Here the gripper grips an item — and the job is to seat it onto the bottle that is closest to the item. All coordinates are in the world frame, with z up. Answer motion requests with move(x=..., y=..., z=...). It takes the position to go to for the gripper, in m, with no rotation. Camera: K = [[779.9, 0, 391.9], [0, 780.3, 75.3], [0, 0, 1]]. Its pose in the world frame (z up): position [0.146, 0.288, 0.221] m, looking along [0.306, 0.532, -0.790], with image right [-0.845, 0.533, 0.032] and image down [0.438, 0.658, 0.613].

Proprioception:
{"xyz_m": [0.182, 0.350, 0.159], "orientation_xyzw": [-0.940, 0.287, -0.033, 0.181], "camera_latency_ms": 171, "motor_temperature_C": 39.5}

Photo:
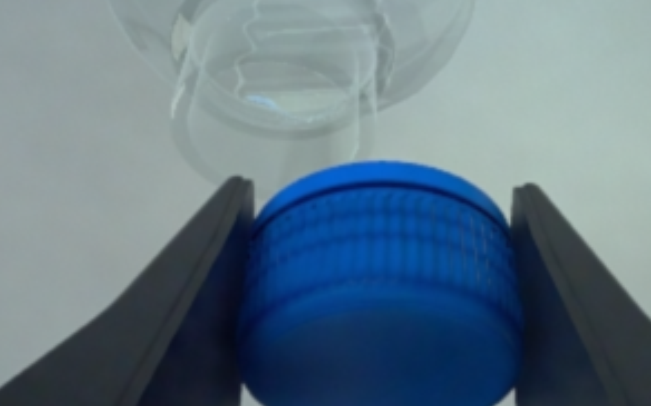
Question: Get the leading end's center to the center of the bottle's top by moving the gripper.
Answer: move(x=0.189, y=0.336, z=0.145)
